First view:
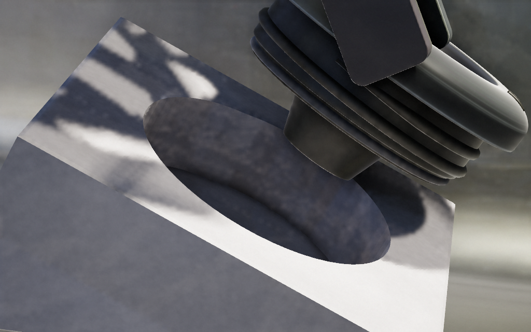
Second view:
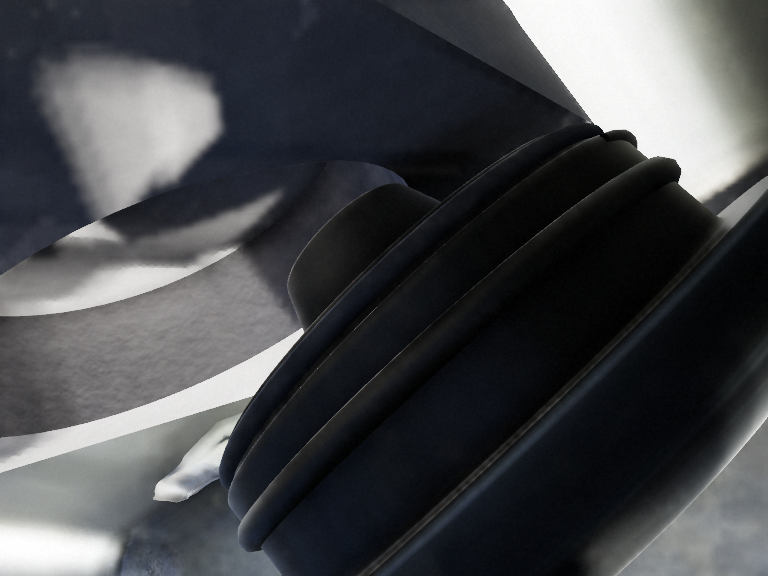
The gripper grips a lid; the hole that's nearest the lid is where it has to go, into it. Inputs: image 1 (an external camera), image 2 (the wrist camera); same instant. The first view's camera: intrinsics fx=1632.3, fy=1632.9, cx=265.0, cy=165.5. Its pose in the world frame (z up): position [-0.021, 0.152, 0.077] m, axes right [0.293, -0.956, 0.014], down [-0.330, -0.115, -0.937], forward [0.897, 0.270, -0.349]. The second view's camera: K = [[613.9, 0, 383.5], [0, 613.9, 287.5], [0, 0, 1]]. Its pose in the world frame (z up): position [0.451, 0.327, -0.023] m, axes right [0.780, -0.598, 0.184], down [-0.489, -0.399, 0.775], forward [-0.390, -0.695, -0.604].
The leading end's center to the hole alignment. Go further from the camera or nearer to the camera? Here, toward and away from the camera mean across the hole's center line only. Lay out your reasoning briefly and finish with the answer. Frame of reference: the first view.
The first view: leading end at (316, 156), hole at (268, 176)
The second view: leading end at (348, 241), hole at (202, 314)
Let g be the gap along the axis, d the offset away from the first view's camera, and s the offset to the right in the first view
s ≈ 8.6 mm
In the first view it looks 12.2 mm out along the axis: 0.93 g + 0.37 d = 12.2
In the second view it looks 24.2 mm across the axis (right is positive): 0.73 d + 0.68 s = 24.2
Solving: g = 3.1 mm, d = 25.1 mm
Answer: nearer
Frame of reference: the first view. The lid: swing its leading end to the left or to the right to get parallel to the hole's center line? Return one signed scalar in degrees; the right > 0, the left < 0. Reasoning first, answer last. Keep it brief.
Leading end at (316, 156)
20 mm back along its center line: (356, 101)
If it were straight, that would be at (349, 100)
The difference has a component of 6.7 px to the right
At about 3.46 px/mm, that's 6.7 / 3.46 = 1.9 mm
Its tail end leans asin(1.9 / 20) = 5° that way, so its leading end points to the left
Answer: 5
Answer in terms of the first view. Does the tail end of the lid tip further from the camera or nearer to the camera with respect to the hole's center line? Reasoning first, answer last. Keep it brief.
If it were straight, the lid would be seen about 70° from end-on
It's seen about 81° from end-on
Its tail end leans 81 - 70 = 11° further from the camera, so its leading end points nearer to the camera
Answer: further
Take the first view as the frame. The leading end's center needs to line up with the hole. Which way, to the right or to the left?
left
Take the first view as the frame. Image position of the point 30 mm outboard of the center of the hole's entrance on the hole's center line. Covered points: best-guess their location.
(320, 88)
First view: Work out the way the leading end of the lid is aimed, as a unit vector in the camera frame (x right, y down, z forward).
[-0.58, 0.79, 0.18]
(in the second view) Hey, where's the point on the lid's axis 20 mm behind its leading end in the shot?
(437, 335)
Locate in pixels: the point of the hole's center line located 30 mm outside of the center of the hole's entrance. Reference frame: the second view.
(286, 485)
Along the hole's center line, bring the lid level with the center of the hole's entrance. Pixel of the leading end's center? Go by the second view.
(338, 225)
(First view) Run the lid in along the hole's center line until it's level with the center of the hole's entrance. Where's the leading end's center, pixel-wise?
(311, 164)
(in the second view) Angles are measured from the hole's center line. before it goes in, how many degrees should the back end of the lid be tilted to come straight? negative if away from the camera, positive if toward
-2°
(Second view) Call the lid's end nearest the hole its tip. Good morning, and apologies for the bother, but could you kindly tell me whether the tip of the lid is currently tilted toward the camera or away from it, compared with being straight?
Away
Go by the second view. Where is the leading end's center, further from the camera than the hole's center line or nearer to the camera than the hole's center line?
nearer
